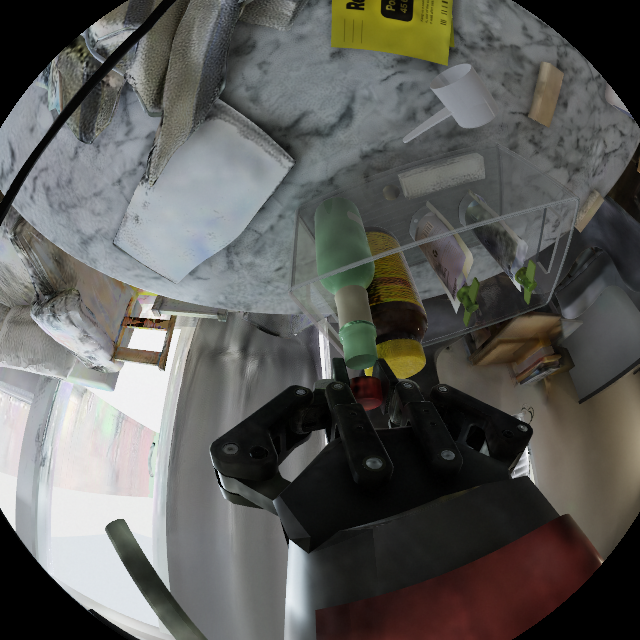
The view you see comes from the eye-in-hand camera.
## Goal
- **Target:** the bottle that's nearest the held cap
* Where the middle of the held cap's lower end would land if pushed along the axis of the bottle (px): [358, 361]
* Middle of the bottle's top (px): [362, 362]
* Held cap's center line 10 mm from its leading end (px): [362, 399]
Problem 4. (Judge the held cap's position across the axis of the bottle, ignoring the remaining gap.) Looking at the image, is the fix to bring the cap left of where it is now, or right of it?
The fix is to bring it right.
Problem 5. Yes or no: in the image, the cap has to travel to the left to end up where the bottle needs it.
No
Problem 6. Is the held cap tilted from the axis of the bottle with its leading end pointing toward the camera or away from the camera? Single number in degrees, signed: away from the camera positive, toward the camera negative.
4
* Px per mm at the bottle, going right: 1.5
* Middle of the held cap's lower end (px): [361, 384]
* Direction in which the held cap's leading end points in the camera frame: [-0.02, -0.76, 0.65]
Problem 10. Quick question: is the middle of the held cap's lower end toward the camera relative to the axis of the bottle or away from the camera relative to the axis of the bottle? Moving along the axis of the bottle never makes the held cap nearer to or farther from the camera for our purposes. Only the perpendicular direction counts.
Toward
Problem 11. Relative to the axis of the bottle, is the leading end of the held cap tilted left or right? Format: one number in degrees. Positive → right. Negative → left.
1
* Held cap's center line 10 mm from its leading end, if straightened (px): [363, 400]
